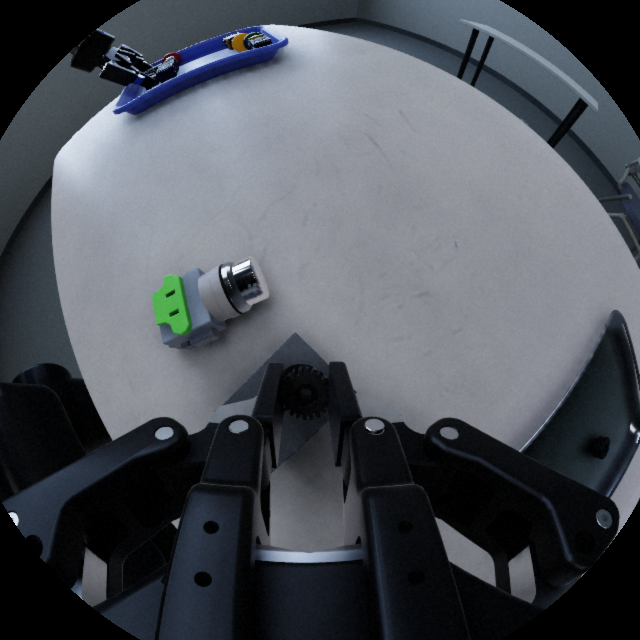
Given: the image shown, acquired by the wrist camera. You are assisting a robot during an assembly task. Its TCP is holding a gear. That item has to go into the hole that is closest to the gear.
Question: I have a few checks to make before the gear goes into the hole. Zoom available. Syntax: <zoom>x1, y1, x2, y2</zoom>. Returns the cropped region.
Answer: <zoom>220, 320, 350, 450</zoom>
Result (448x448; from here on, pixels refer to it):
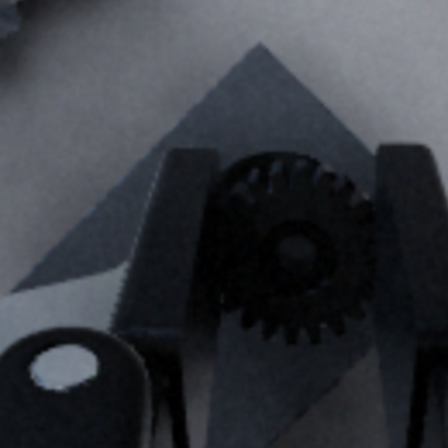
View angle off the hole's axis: 7°
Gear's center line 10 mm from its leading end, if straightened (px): (289, 247)
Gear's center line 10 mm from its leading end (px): (296, 255)
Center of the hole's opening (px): (277, 235)
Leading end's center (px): (296, 241)
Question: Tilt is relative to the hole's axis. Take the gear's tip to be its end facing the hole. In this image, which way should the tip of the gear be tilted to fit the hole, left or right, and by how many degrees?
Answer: Right, 5 degrees
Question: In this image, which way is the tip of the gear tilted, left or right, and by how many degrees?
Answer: Left, 5 degrees
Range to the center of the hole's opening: 12.0 cm
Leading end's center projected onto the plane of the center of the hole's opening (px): (299, 238)
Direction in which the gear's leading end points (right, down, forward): [-0.05, 0.11, 0.99]
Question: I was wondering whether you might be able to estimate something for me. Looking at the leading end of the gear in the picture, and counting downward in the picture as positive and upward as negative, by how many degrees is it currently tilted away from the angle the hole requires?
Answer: -6°
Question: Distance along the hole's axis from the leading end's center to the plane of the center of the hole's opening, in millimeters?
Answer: Unclear when looking along the axis: about 0 to 11 mm. A side view would settle it.
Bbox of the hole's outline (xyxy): [193, 151, 363, 319]
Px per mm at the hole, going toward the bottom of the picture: 7.3
